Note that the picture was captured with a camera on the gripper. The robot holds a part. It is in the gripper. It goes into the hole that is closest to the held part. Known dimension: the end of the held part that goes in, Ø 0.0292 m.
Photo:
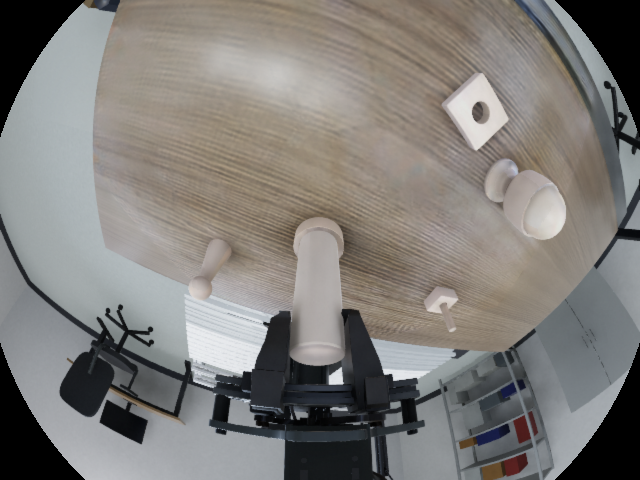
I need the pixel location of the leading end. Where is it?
(318, 245)

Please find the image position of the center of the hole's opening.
(318, 248)

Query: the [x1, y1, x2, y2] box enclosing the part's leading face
[299, 230, 337, 259]

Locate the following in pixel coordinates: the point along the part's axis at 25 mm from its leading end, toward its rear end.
(318, 268)

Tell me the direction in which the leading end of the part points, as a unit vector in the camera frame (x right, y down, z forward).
[0.00, -0.62, 0.79]

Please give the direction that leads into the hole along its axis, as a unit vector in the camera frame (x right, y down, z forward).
[0.01, -0.59, 0.81]

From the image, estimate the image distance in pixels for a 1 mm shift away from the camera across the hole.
1.0

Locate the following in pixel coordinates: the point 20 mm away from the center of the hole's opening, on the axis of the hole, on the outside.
(318, 265)

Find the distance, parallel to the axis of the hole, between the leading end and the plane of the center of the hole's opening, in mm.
3.7 mm

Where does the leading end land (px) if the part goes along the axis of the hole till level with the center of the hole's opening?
(318, 242)

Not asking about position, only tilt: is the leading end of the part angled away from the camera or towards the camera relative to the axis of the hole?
towards

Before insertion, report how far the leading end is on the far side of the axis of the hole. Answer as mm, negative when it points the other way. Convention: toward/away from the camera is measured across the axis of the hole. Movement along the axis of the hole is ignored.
-5.6

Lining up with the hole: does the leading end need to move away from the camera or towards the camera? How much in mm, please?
5.6 mm away
